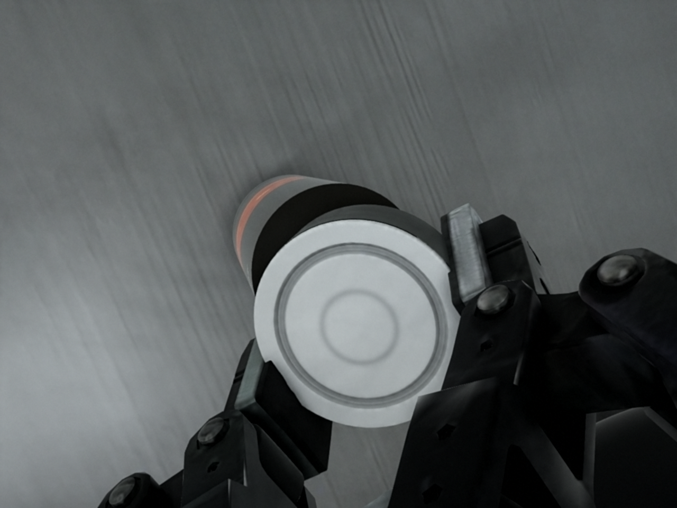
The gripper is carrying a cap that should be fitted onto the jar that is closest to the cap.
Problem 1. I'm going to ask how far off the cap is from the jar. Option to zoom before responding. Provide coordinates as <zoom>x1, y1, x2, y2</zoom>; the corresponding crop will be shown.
<zoom>140, 90, 550, 500</zoom>
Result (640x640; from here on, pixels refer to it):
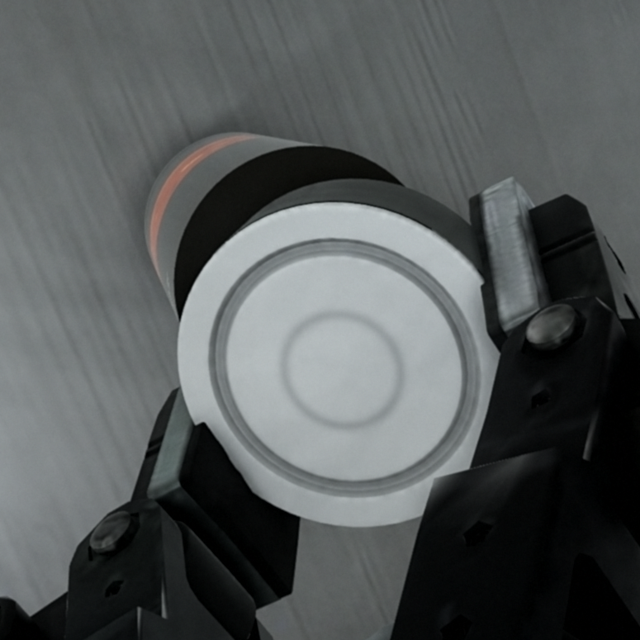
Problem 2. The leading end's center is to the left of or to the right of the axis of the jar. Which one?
right
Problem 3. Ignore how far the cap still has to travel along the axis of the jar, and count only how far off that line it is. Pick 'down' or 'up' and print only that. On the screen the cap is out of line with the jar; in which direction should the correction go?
up
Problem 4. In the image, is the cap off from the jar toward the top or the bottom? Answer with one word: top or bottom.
bottom
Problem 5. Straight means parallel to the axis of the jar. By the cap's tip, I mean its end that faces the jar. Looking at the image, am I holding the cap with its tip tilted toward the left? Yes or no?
No
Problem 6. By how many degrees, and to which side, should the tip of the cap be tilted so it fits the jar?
23.4° to the left
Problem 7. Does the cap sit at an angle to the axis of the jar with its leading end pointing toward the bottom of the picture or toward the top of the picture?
up
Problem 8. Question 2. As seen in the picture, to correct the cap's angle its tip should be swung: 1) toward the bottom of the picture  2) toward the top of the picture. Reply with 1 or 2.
1
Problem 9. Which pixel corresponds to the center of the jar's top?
(310, 281)
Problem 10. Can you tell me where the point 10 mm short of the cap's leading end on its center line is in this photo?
(345, 363)
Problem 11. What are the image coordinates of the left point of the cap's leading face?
(207, 318)
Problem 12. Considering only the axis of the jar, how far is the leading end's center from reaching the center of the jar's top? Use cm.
Hard to tell from nearly end-on: probably 1.1 to 3 cm. A side view would settle it.
